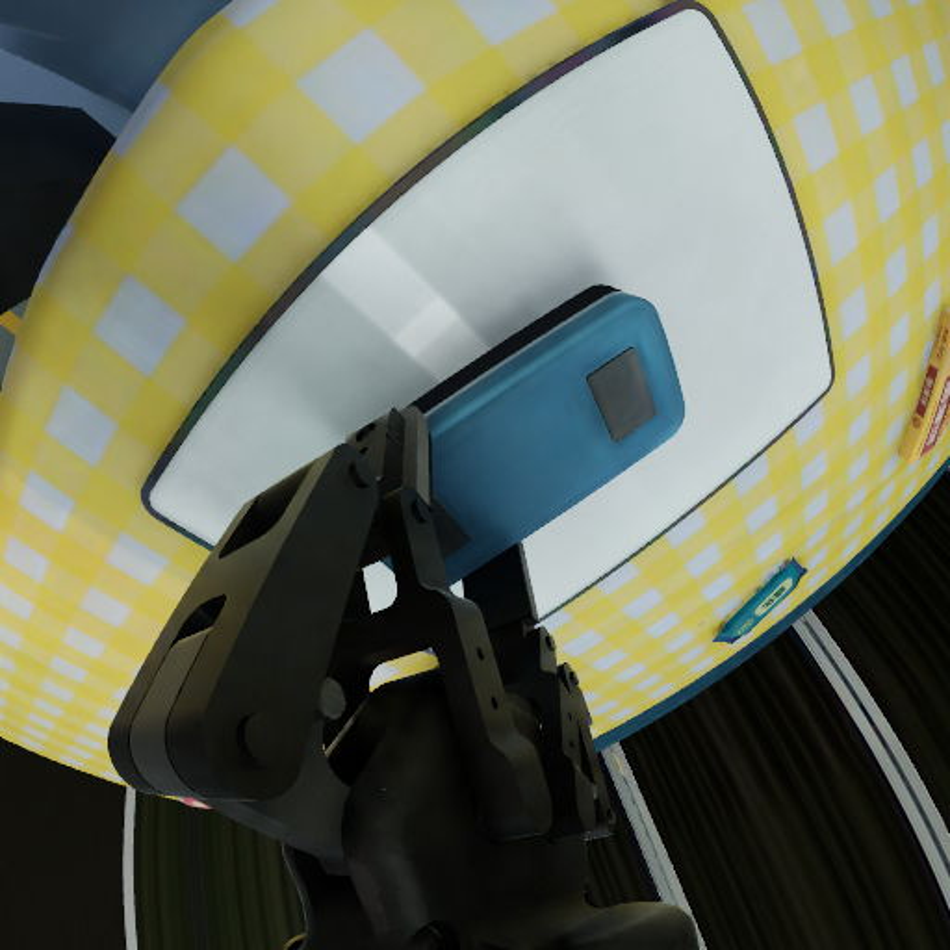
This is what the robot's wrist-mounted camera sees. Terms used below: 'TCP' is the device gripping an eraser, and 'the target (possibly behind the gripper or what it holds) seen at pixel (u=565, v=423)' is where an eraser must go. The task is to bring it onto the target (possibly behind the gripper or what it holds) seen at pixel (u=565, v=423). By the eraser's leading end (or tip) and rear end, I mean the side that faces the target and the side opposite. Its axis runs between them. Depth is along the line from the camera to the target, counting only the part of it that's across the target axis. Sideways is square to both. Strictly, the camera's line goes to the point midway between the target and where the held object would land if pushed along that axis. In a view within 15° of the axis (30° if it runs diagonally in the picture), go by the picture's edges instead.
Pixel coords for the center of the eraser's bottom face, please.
(504, 427)
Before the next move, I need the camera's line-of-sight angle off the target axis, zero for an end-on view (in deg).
39.7
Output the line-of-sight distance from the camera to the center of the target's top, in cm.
19.7 cm
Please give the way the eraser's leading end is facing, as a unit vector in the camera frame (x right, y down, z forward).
[-0.29, -0.53, 0.79]
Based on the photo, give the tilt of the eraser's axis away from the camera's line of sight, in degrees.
34.5
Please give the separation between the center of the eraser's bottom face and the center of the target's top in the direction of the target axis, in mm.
25
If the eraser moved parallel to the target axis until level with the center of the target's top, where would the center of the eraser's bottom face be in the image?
(486, 394)
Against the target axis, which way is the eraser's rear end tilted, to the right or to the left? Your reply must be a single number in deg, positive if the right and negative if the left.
+5.0
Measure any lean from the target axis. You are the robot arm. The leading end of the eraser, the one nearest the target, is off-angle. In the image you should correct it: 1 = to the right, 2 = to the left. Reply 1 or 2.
1
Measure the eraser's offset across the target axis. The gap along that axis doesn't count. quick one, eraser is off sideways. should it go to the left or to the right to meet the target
to the right
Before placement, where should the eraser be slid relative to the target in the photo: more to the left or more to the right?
It should be slid more to the right.
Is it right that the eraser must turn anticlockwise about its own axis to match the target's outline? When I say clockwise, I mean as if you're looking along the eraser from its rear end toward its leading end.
Yes
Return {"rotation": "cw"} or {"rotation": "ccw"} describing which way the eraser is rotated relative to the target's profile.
{"rotation": "cw"}
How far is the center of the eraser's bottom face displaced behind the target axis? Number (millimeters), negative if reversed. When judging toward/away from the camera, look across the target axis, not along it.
-34
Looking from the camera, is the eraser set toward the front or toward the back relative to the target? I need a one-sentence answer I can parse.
It is set toward the front.
